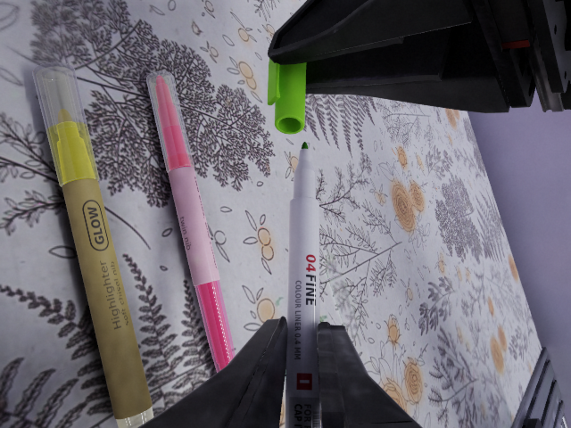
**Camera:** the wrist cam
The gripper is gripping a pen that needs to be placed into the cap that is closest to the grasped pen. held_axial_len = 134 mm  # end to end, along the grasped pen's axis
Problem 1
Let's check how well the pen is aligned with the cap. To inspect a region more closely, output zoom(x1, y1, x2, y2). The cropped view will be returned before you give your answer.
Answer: zoom(260, 110, 390, 240)
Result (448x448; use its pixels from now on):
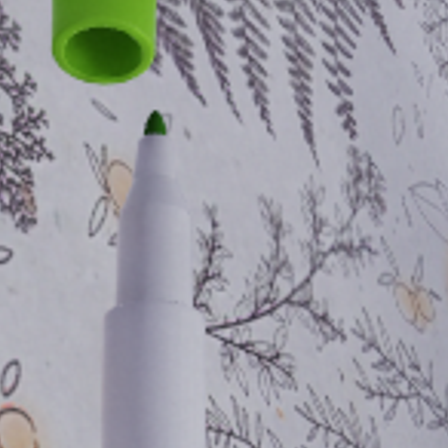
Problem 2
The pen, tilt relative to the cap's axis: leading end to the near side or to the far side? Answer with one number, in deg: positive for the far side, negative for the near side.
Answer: -7
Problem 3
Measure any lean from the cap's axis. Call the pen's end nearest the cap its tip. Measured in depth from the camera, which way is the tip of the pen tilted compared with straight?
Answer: Toward the camera
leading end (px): (155, 111)
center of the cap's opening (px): (102, 52)
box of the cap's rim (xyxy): [63, 27, 141, 76]
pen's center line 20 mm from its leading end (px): (154, 286)
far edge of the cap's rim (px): (102, 77)
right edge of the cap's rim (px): (142, 53)
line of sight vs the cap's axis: 52°
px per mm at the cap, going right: 9.3
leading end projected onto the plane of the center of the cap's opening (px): (156, 55)
